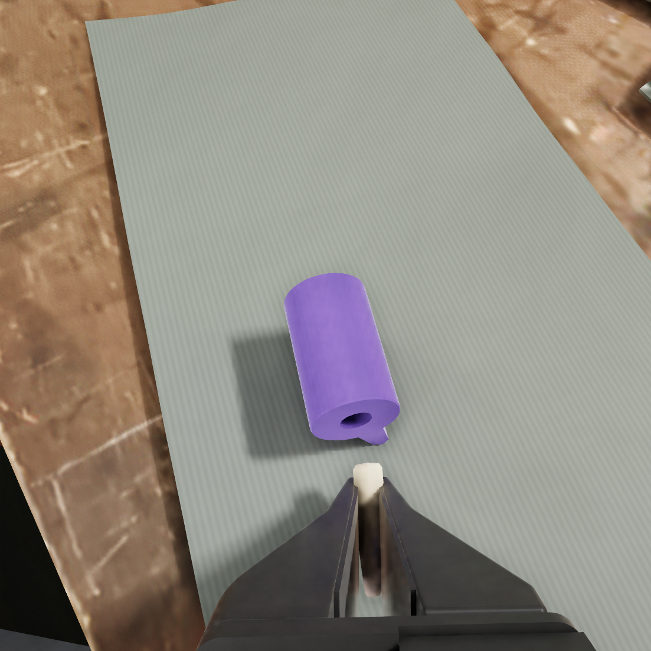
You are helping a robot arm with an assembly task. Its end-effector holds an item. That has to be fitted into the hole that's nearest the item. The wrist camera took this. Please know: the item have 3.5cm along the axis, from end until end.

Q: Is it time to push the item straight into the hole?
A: Not yet. Tilt the item's back end 11° right and 16° to the near side, pivoting on its leading end. Then push it straight in.
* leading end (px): x=367, y=462
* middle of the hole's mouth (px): x=356, y=420
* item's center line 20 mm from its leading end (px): x=372, y=536
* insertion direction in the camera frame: [-0.24, -0.85, 0.47]
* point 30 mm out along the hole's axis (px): x=381, y=521
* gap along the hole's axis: 13.2 mm
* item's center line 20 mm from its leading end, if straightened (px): x=385, y=532
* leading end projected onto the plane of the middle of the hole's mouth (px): x=356, y=420
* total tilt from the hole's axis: 19°
